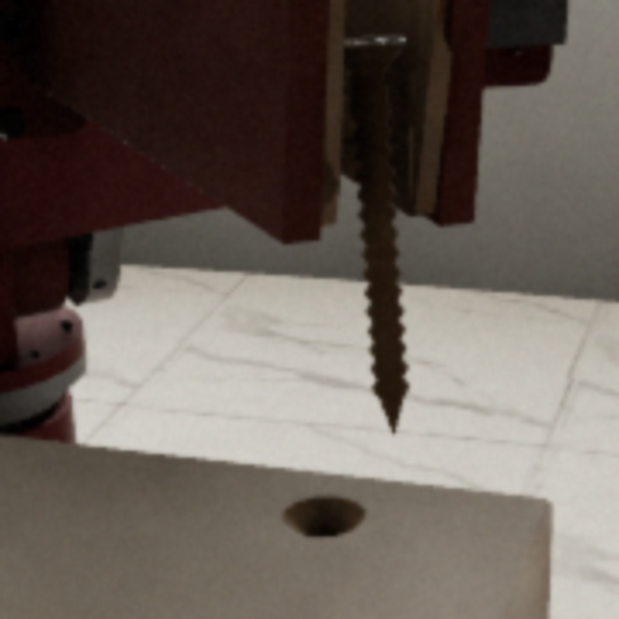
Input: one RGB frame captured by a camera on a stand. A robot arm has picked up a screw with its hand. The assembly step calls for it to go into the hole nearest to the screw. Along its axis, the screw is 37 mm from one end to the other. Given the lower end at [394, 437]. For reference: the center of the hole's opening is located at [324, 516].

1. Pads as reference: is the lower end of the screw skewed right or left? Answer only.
Right

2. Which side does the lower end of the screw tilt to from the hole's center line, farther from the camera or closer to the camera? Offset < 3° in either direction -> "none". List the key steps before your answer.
If it were straight, the screw would be seen about 64° from end-on
It's seen about 70° from end-on
Its back end leans 70 - 64 = 6° farther from the camera, so its lower end points closer to the camera
Answer: Closer

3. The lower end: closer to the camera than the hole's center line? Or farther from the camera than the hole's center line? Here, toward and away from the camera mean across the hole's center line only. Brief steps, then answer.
Lower end at [394, 437], hole at [324, 516]
Gap along the axis ≈ 5.1 mm
Pushed straight in, it lands at [395, 485]
Its miss has a component of 28.6 px farther from the camera
Scale that way ≈ 5.15 px/mm
Offset = 28.6 / 5.15 = 5.6 mm
Answer: Farther

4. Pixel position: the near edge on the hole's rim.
[323, 534]

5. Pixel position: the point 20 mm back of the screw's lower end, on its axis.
[378, 225]

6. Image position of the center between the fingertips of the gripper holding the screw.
[382, 100]

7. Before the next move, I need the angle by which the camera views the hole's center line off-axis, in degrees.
61

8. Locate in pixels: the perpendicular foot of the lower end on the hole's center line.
[321, 466]
